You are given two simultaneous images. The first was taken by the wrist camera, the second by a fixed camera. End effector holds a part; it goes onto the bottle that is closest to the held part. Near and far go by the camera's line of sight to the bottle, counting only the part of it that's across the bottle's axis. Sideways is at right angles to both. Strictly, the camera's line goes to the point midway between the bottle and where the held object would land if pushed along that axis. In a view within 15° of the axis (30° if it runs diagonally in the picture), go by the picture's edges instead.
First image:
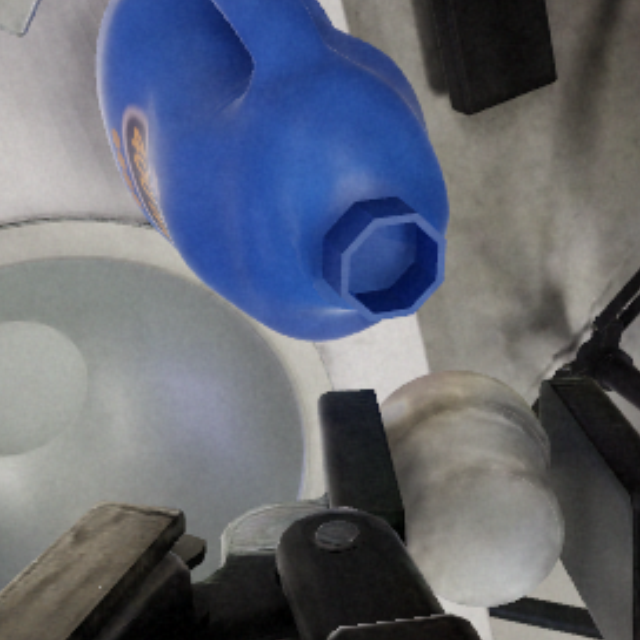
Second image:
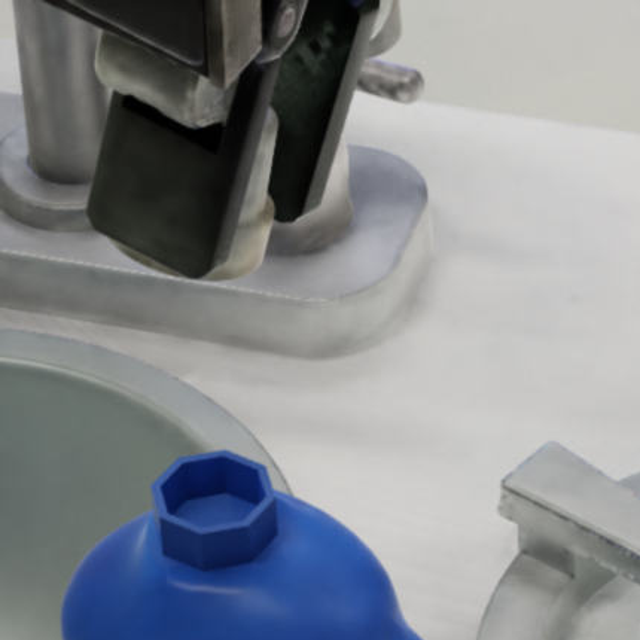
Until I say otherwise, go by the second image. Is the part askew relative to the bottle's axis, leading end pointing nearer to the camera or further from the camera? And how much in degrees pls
9.8° nearer
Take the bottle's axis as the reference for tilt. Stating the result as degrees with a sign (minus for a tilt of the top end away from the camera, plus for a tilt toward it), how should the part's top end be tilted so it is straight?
+9.8°
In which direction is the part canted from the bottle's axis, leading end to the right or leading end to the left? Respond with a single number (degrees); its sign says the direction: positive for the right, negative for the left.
-17.5
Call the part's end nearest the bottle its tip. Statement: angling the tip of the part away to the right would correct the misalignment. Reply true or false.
true
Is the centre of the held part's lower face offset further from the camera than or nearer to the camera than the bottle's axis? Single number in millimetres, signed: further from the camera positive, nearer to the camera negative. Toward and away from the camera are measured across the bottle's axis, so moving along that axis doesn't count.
13
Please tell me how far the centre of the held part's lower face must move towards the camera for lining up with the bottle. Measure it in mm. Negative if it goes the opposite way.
13
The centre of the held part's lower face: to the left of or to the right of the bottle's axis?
Left
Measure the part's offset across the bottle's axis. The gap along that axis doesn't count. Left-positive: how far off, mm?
1 mm
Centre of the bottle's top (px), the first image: [394, 268]
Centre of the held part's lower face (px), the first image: [450, 452]
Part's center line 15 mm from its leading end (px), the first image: [470, 504]
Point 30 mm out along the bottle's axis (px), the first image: [484, 353]
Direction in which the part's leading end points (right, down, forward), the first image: [0.02, -0.25, 0.97]
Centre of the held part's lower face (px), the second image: [182, 241]
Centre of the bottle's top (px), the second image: [212, 491]
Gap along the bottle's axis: 40 mm
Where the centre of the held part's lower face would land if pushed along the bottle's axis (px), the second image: [200, 437]
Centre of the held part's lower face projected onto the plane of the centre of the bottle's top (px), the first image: [338, 325]
